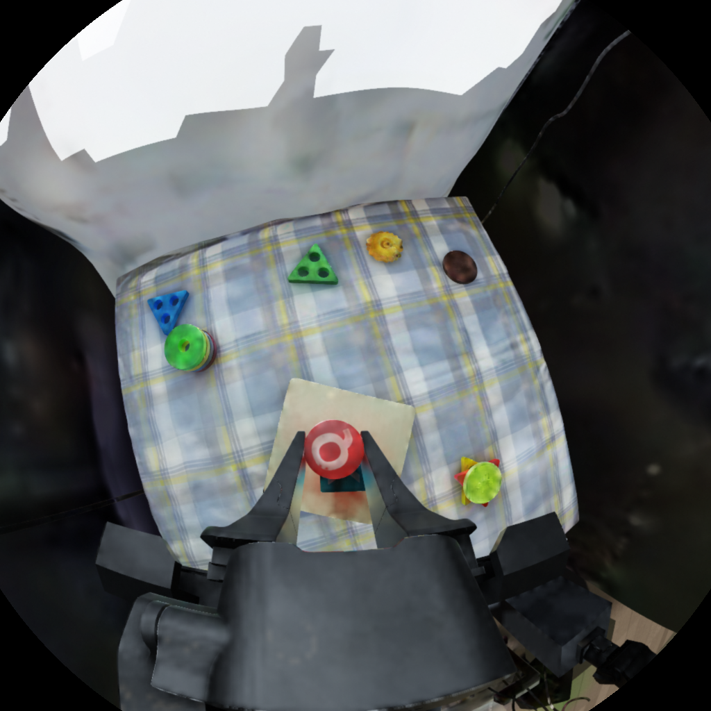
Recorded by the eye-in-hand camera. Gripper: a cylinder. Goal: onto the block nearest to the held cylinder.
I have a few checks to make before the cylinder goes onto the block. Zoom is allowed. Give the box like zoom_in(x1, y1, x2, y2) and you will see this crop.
zoom_in(240, 340, 430, 530)
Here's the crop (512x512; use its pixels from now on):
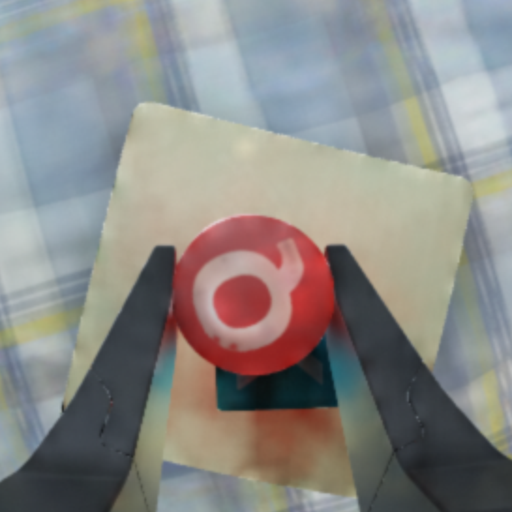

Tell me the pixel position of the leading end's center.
(248, 282)

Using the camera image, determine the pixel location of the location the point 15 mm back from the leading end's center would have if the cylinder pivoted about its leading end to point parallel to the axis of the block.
(250, 289)

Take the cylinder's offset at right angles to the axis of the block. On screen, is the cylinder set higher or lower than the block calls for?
higher

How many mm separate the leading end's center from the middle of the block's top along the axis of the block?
Unclear from nearly end-on: about 0 to 15 mm. A side view would help.

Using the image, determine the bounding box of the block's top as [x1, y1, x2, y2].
[212, 283, 345, 412]

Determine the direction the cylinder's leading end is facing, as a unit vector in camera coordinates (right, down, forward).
[-0.11, 0.21, 0.97]

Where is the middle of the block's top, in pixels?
(279, 349)

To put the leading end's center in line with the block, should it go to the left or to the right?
Right

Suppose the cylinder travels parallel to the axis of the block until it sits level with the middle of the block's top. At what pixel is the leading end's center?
(247, 281)

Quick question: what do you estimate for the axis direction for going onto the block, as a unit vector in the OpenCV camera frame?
[-0.11, 0.20, 0.97]

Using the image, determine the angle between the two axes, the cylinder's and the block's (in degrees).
0
